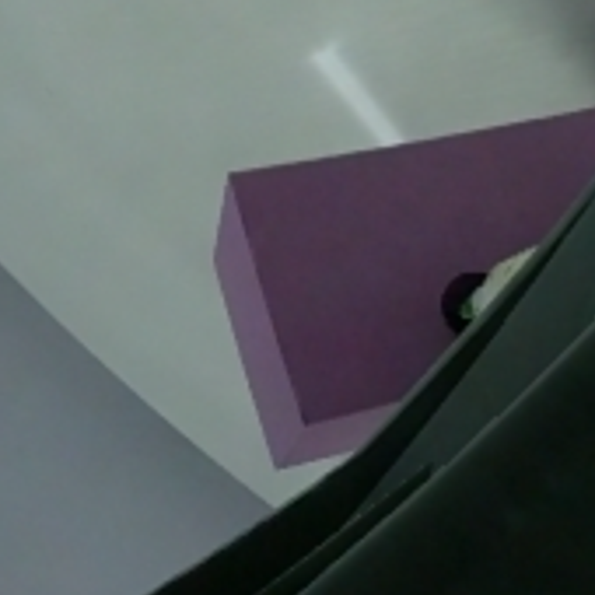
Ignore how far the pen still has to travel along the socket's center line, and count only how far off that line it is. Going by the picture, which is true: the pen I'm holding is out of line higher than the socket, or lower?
lower

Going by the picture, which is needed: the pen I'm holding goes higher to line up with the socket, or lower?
higher

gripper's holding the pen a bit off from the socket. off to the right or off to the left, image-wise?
to the left

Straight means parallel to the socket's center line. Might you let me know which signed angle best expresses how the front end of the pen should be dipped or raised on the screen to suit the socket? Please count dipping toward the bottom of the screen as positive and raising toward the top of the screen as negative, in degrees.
+11.7°

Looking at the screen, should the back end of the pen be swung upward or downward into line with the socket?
upward
